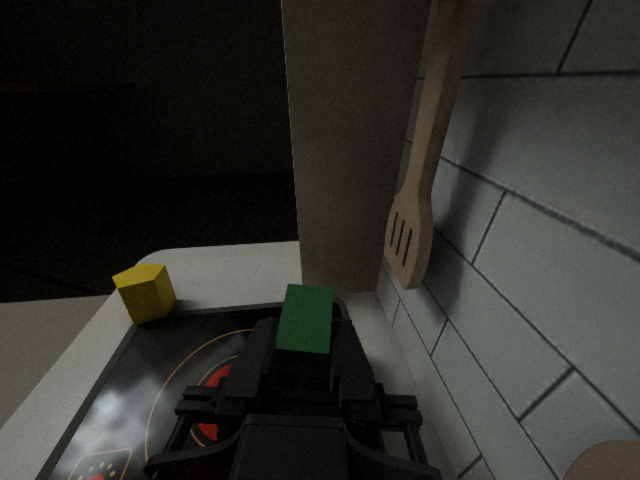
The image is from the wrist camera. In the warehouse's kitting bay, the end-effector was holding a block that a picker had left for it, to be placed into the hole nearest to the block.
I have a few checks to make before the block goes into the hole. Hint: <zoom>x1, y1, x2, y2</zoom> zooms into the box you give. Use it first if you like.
<zoom>230, 240, 420, 430</zoom>
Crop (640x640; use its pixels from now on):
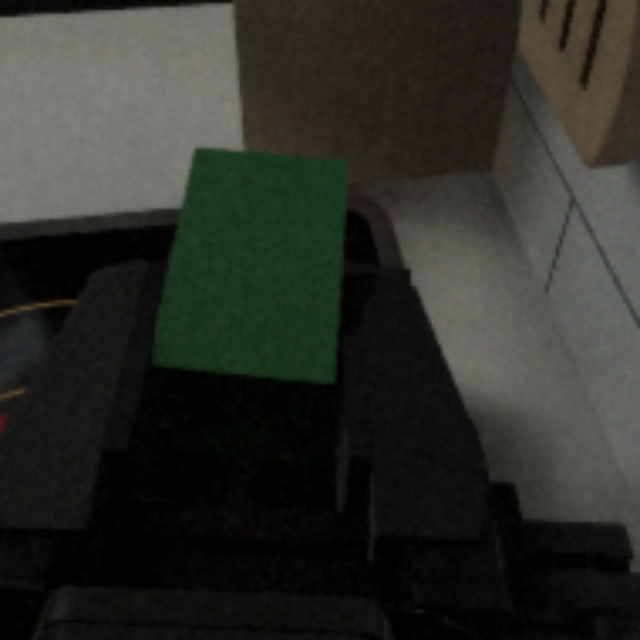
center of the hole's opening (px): (254, 395)
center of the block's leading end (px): (263, 350)
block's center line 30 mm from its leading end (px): (259, 278)
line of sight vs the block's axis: 22°
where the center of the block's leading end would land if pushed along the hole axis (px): (264, 366)

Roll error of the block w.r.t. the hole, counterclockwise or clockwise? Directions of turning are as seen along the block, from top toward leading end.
counterclockwise

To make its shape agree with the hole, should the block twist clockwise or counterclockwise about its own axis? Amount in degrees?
clockwise, 3°

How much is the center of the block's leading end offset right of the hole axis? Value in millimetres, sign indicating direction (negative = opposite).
2.1

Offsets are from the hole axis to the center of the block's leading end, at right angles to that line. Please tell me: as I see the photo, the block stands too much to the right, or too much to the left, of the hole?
Too much to the right

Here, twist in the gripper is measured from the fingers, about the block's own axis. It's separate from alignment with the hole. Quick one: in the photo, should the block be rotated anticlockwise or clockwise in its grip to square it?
It should be rotated anticlockwise in its grip.

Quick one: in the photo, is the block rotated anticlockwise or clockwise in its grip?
It's rotated clockwise in its grip.

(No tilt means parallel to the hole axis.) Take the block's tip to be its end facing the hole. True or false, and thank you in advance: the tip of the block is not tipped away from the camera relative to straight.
False

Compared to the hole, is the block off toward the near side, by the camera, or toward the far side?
Toward the far side, 5.7 mm.

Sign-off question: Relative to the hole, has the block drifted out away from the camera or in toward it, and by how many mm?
Out away from the camera, 5.7 mm
